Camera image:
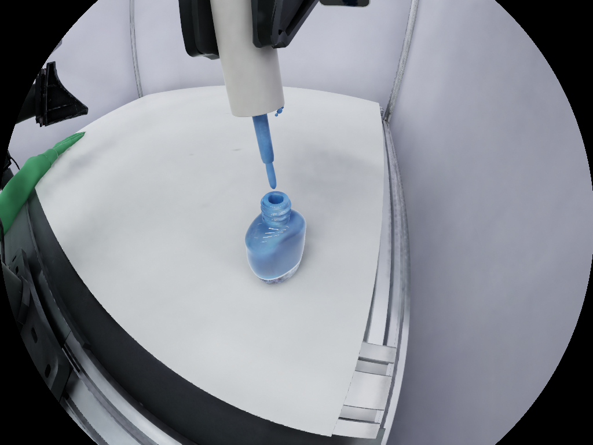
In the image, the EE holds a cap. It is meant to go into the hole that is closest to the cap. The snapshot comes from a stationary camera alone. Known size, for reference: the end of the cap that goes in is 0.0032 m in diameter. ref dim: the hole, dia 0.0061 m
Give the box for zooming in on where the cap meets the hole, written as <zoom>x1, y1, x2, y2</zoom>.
<zoom>230, 100, 340, 210</zoom>
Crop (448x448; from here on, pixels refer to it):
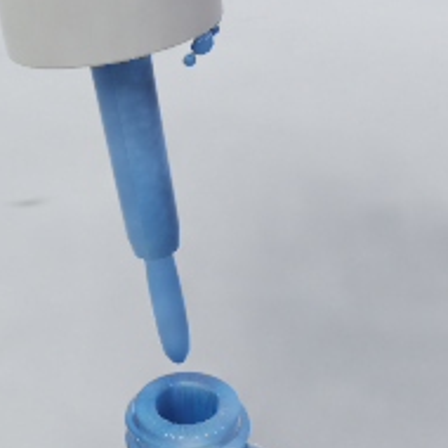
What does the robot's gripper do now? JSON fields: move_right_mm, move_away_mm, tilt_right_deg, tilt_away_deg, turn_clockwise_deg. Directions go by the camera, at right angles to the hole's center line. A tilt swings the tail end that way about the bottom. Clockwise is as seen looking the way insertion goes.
{"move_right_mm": 0.7, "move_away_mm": -3.2, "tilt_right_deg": 8, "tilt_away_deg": 4, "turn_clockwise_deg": 0}
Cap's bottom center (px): [179, 359]
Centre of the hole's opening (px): [186, 402]
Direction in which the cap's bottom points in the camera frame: [0.08, 0.63, 0.78]
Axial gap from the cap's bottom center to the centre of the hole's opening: 2.9 mm
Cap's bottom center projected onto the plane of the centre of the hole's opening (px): [179, 382]
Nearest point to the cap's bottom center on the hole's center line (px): [186, 379]
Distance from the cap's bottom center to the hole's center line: 3.3 mm
